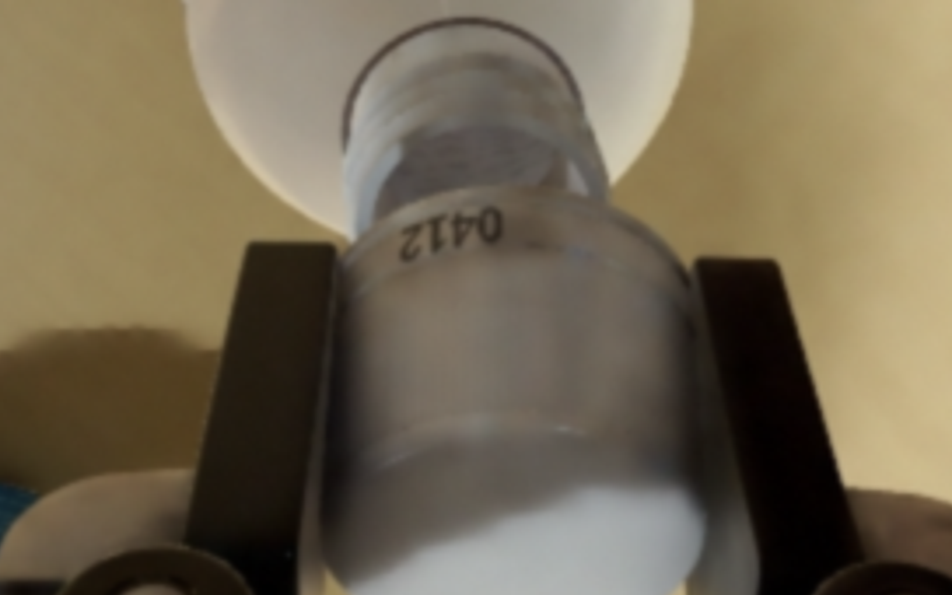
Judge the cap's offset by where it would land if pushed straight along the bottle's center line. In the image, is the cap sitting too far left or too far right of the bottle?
Right

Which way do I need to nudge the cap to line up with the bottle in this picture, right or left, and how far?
Left, 0.7 mm

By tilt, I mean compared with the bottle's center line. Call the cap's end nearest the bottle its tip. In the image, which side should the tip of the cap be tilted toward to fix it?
Left

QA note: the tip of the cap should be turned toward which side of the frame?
Left

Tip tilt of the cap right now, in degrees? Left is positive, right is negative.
-8°

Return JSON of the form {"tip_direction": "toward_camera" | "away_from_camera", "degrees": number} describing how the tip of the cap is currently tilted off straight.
{"tip_direction": "toward_camera", "degrees": 13}

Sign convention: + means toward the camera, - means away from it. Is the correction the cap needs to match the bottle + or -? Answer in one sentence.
The correction is -.
